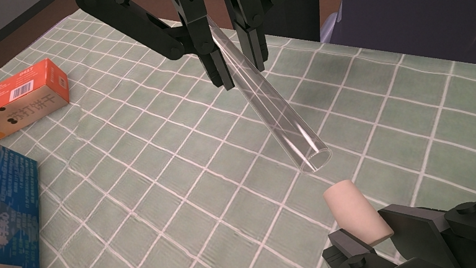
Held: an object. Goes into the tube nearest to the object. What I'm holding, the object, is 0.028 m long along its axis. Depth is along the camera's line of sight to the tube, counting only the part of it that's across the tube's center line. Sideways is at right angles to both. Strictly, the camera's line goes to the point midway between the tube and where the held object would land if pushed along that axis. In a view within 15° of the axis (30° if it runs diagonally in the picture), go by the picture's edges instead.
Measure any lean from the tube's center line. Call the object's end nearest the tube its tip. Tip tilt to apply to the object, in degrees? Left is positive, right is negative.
+5°
